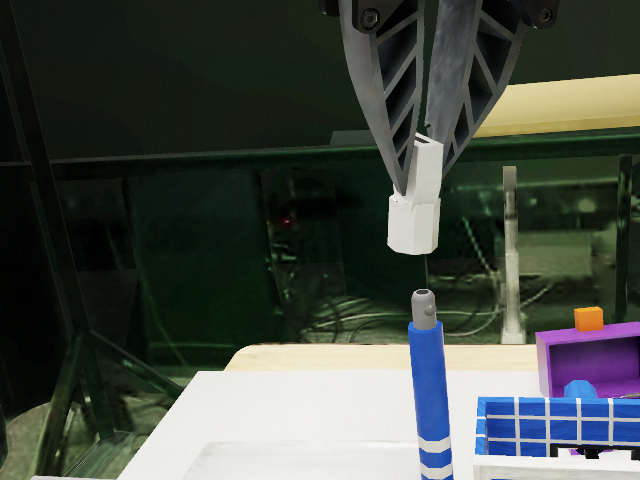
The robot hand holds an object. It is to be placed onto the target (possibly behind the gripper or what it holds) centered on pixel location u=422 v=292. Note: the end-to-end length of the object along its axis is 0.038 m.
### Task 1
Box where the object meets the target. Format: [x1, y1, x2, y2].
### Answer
[330, 160, 490, 320]
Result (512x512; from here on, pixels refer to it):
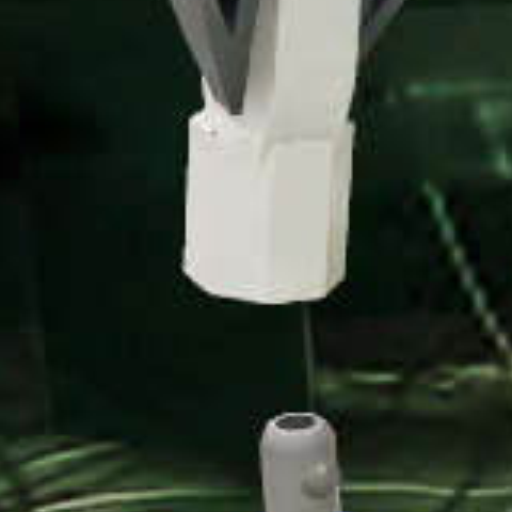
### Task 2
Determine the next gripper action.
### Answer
Swing the object's top 7 deg left, pivoting on its leading end. Move the object 2.2 mm right. Then slide it straight on.
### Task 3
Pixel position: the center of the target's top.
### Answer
(295, 422)
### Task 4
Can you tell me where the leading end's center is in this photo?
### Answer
(263, 277)
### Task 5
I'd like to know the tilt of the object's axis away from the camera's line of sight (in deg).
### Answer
70
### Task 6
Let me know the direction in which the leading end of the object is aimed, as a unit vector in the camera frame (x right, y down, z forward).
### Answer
[-0.01, 0.94, 0.34]
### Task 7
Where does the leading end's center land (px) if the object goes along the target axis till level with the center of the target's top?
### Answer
(275, 423)
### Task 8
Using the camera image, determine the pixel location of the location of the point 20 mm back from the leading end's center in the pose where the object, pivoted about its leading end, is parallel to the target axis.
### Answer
(248, 100)
